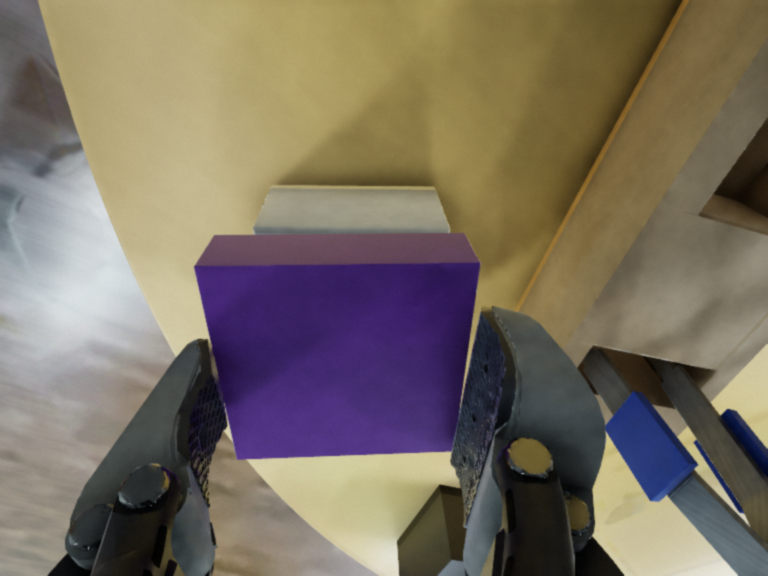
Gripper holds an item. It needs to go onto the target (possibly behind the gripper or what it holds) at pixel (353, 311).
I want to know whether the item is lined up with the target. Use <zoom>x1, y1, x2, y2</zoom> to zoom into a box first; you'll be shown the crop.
<zoom>150, 90, 560, 500</zoom>
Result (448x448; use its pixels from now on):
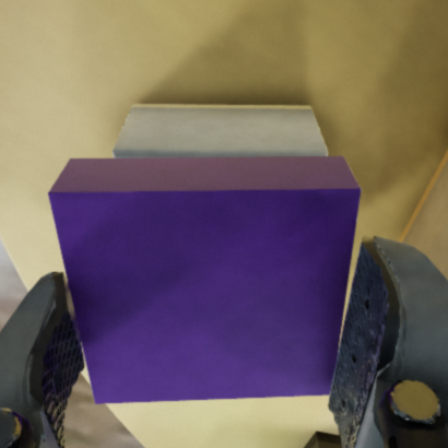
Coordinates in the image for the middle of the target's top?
(222, 241)
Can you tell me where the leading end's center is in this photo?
(212, 267)
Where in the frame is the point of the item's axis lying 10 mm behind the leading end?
(212, 290)
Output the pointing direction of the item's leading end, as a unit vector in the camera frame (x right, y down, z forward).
[-0.06, -0.51, 0.86]
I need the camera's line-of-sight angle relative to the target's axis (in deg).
37
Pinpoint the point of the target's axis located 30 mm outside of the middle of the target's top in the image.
(221, 314)
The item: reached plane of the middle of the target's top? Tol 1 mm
no
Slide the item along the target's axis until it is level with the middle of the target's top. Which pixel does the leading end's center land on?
(214, 239)
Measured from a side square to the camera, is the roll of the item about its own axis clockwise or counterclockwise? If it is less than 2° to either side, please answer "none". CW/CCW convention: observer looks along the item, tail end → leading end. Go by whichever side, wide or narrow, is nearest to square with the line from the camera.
counterclockwise
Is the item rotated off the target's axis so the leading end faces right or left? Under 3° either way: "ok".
ok
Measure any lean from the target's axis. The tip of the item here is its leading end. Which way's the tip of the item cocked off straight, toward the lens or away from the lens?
Away
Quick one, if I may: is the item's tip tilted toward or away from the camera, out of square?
Away
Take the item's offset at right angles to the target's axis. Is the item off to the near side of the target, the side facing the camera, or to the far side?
near
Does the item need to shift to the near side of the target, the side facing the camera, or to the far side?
far
